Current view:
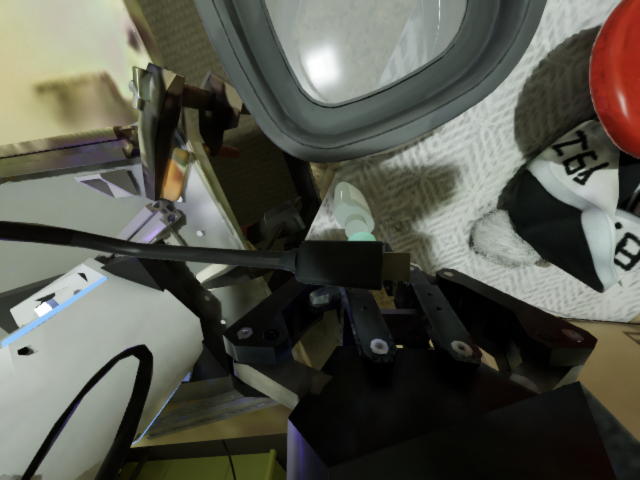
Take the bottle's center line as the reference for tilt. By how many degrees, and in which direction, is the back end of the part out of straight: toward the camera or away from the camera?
16°, away from the camera

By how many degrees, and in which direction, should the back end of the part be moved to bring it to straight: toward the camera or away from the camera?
16°, toward the camera

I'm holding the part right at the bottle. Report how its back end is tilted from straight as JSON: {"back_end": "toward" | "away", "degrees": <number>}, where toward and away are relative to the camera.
{"back_end": "away", "degrees": 16}

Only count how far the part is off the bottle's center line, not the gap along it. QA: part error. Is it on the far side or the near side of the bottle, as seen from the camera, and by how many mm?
Far side, 8.5 mm

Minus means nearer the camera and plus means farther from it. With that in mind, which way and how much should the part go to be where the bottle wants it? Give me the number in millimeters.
-8.5 mm

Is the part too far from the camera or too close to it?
Too far from the camera, by 8.5 mm.

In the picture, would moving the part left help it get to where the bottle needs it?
Yes
